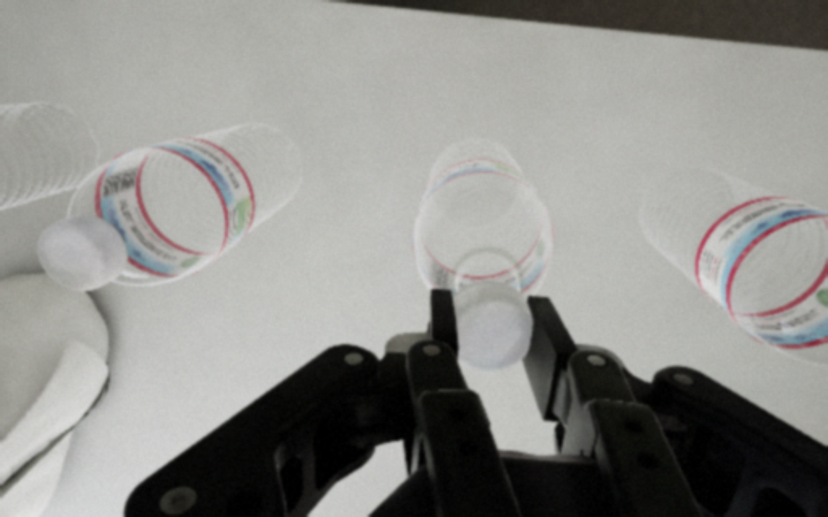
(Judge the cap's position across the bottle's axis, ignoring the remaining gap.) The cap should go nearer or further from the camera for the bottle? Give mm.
Nearer, 3 mm.
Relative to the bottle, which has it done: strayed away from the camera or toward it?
away
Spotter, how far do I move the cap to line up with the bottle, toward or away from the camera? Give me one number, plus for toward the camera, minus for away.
+3 mm
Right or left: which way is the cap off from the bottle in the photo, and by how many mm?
Left, 2 mm
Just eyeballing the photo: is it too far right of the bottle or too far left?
It's too far left.
